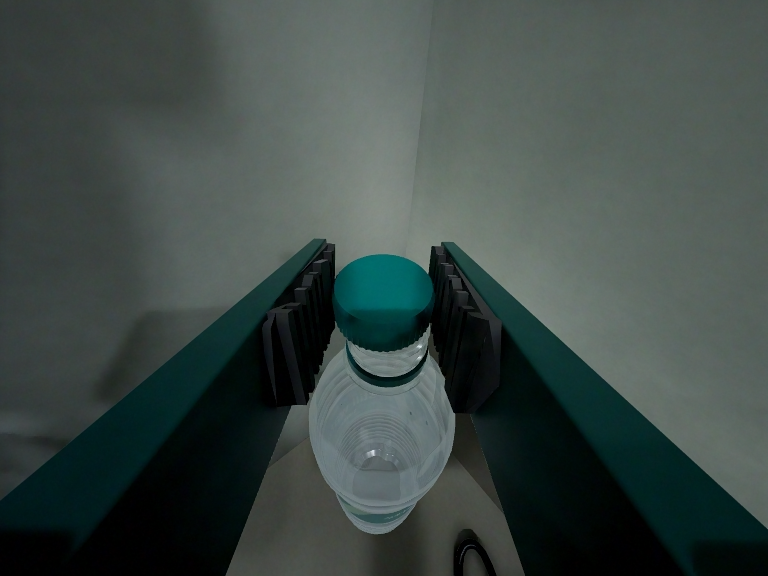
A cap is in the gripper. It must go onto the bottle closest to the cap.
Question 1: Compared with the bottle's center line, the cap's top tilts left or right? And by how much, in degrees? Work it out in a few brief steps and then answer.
Lower end at [383, 309]
10 mm back along its center line: [383, 288]
If it were straight, that would be at [383, 287]
The difference has a component of 0.4 px left
At about 3.26 px/mm, that's 0.4 / 3.26 = 0.1 mm
Its top leans asin(0.1 / 10) = 1° that way, so its lower end points right
=> 1 deg left
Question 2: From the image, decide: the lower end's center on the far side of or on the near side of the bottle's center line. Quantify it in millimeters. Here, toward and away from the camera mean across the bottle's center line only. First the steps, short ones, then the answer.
Lower end at [383, 309], bottle at [388, 321]
Gap along the axis ≈ 2.9 mm
Pushed straight on, it lands at [382, 315]
Its miss has a component of 6.2 px to the far side
Scale that way ≈ 2.23 px/mm
Offset = 6.2 / 2.23 = 2.8 mm
=> 2.8 mm to the far side
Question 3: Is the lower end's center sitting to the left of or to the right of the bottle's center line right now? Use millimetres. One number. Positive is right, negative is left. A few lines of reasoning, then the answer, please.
Lower end at [383, 309], bottle at [388, 321]
Gap along the axis ≈ 2.9 mm
Pushed straight on, it lands at [382, 315]
Its miss has a component of 6.2 px left
Scale that way ≈ 2.95 px/mm
Offset = 6.2 / 2.95 = 2.1 mm
=> -2.1
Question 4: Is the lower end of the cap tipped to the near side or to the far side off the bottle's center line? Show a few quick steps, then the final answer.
If it were straight, the cap would be seen about 44° from end-on
It's seen about 40° from end-on
Its top leans 44 - 40 = 4° to the near side, so its lower end points to the far side
=> Far side
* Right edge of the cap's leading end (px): [430, 311]
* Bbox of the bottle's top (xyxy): [346, 294, 430, 359]
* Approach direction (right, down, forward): [-0.03, 0.75, 0.66]
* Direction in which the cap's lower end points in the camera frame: [-0.02, 0.70, 0.71]
